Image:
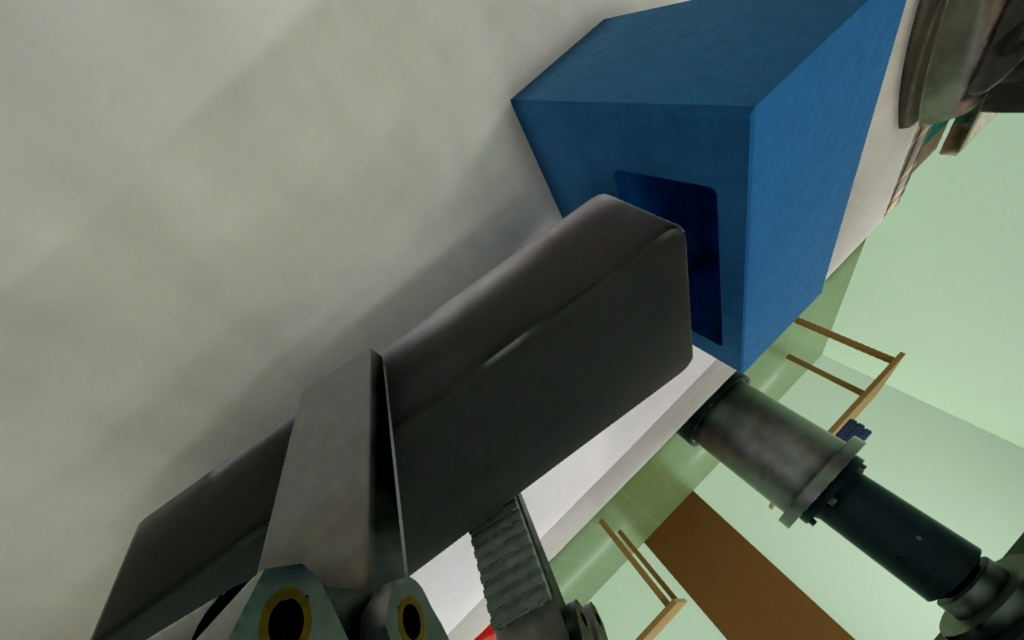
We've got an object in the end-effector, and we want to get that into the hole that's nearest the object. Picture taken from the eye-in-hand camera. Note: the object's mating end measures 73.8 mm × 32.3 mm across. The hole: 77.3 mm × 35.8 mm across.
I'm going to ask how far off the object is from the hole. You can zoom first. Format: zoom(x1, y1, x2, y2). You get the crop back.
zoom(220, 30, 830, 640)
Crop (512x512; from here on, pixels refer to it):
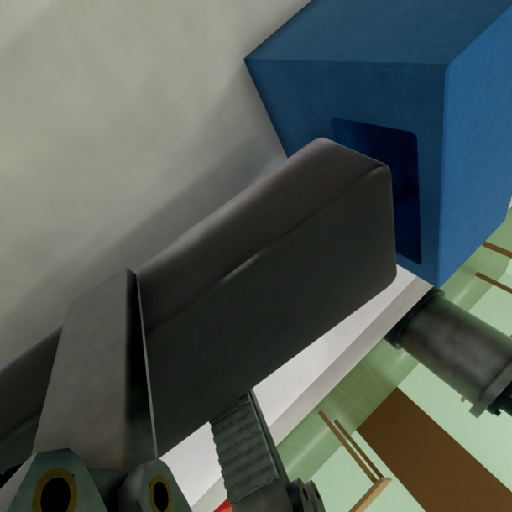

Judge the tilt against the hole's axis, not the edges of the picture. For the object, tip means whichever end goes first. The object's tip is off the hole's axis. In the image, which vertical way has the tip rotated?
Down

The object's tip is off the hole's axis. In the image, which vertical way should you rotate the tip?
Up

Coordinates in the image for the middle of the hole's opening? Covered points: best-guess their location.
[380, 199]

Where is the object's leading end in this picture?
[367, 212]

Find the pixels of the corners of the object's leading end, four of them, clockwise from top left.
[328, 134], [392, 163], [399, 276], [352, 240]

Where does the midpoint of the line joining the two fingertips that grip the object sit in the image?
[172, 323]

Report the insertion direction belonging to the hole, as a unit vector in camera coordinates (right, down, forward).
[0.73, -0.68, 0.08]

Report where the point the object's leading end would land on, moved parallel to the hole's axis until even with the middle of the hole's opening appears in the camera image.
[380, 199]
